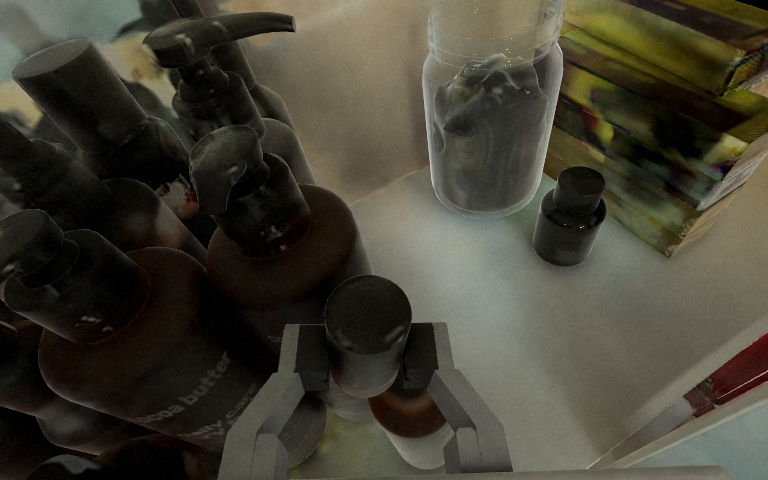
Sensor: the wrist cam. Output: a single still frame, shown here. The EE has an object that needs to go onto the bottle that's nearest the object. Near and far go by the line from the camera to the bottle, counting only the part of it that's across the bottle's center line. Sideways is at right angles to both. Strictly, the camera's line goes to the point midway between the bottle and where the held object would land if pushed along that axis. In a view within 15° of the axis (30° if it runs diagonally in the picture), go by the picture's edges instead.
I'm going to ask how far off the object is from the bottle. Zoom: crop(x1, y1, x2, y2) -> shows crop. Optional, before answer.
crop(250, 230, 500, 480)
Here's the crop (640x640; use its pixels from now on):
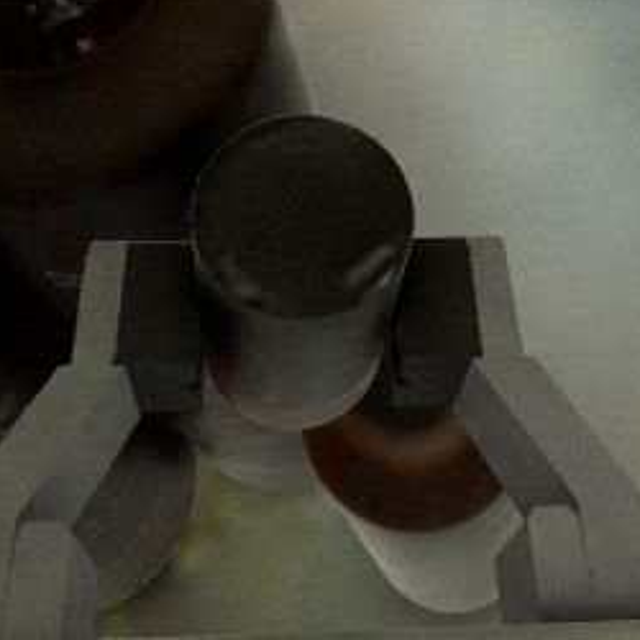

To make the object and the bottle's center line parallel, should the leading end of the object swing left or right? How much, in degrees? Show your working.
Leading end at (293, 341)
30 mm back along its center line: (299, 261)
If it were straight, that would be at (246, 259)
The difference has a component of 47.1 px right
At about 7.69 px/mm, that's 47.1 / 7.69 = 6.1 mm
Its rear end leans asin(6.1 / 30) = 12° that way, so its leading end points left
Answer: 12° right

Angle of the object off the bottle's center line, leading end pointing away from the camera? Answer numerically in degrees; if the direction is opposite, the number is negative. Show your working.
Leading end at (293, 341)
30 mm back along its center line: (299, 261)
If it were straight, that would be at (246, 259)
The difference has a component of 22.5 px towards the camera
At about 6.82 px/mm, that's 22.5 / 6.82 = 3.3 mm
Its rear end leans asin(3.3 / 30) = 6° that way, so its leading end points away from the camera
Answer: 6

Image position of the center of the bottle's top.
(408, 391)

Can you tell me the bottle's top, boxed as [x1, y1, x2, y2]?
[334, 317, 484, 471]

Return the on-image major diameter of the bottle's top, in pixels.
154

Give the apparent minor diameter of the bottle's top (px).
148

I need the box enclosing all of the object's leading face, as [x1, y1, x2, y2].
[205, 259, 379, 432]

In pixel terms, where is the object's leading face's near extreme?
(327, 425)

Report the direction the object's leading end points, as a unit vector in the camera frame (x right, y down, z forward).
[-0.07, 0.60, 0.79]

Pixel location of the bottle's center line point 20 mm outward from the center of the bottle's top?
(394, 351)

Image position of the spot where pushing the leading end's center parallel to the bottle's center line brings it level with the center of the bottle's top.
(327, 402)

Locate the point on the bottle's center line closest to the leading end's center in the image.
(385, 328)
